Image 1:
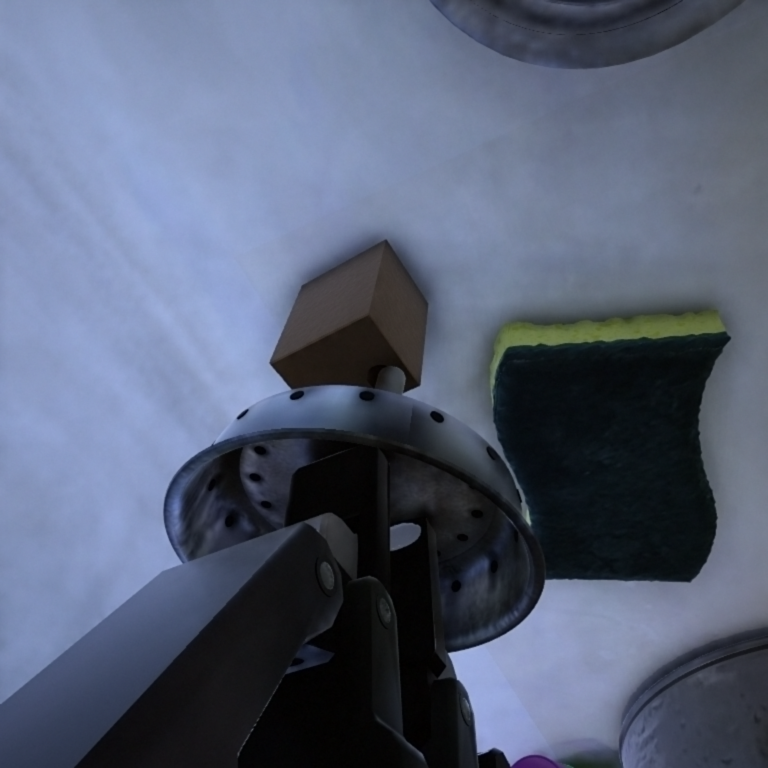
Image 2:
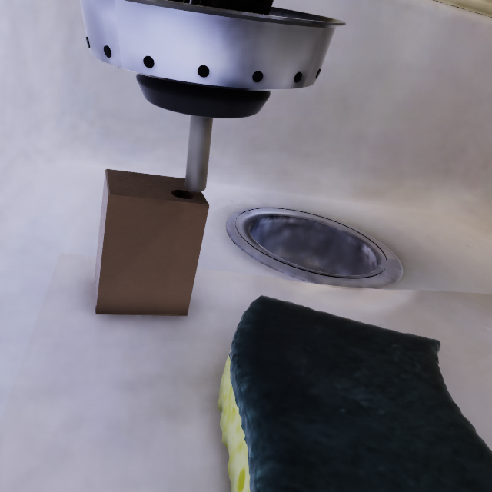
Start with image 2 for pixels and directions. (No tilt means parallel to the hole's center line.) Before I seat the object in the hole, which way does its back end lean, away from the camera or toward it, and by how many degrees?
Toward the camera, by 5 degrees.
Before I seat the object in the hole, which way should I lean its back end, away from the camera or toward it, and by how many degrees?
Away from the camera, by 5 degrees.
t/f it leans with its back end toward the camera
true
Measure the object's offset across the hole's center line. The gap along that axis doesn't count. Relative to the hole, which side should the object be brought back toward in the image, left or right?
Left
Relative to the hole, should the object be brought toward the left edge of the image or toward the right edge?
It should be brought toward the left edge.
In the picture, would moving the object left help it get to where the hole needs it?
Yes
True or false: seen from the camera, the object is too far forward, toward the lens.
False
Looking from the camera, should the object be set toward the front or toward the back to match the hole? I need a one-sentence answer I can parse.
It should be set toward the front.
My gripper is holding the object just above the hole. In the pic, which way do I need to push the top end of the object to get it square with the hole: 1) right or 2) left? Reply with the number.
1
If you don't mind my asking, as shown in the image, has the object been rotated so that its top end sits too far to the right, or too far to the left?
Its top end sits 5° too far to the left.
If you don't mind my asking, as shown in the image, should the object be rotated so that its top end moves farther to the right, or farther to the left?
Its top end should move 5° farther to the right.
